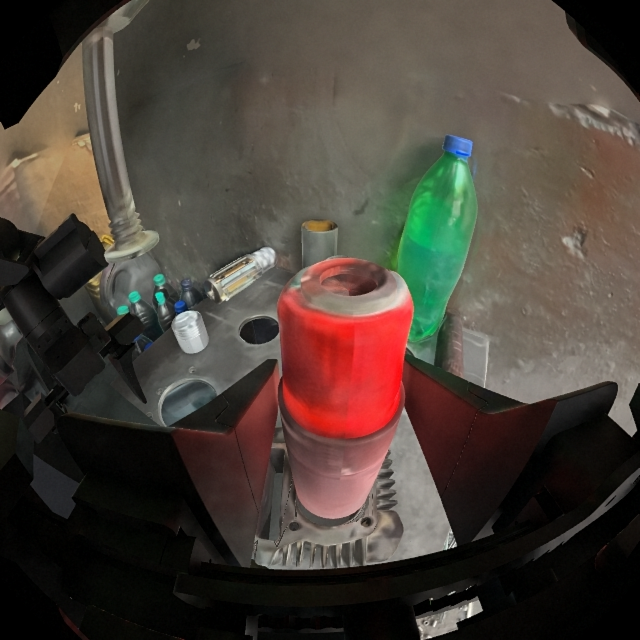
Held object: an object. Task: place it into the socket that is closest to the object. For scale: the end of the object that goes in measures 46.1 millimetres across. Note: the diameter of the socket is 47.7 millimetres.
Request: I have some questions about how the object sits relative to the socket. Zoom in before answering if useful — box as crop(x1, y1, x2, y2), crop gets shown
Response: crop(200, 190, 560, 550)
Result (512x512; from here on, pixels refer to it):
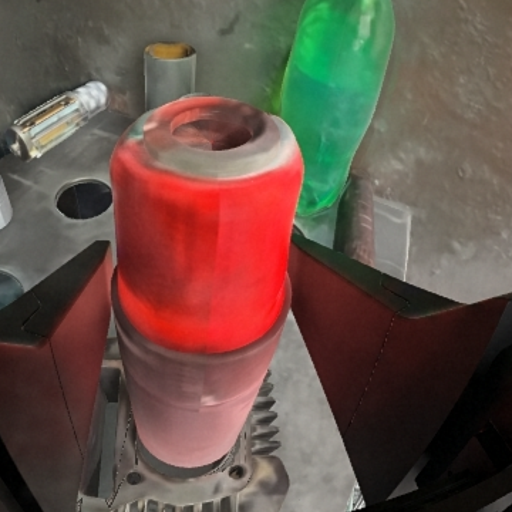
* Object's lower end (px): (188, 419)
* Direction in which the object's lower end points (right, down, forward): [0.00, 0.81, 0.58]
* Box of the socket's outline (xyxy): [137, 392, 230, 477]
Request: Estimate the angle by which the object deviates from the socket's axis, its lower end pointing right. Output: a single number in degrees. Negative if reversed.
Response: +1
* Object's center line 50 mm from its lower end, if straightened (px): (198, 383)
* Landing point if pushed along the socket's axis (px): (184, 433)
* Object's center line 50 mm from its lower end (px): (194, 367)
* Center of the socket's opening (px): (184, 434)
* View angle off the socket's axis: 13°
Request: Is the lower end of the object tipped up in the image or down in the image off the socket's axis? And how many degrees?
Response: Down, 7°
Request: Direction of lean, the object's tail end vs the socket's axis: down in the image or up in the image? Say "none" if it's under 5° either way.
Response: Up
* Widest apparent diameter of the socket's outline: 93 px
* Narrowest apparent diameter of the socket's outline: 85 px
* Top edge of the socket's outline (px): (184, 392)
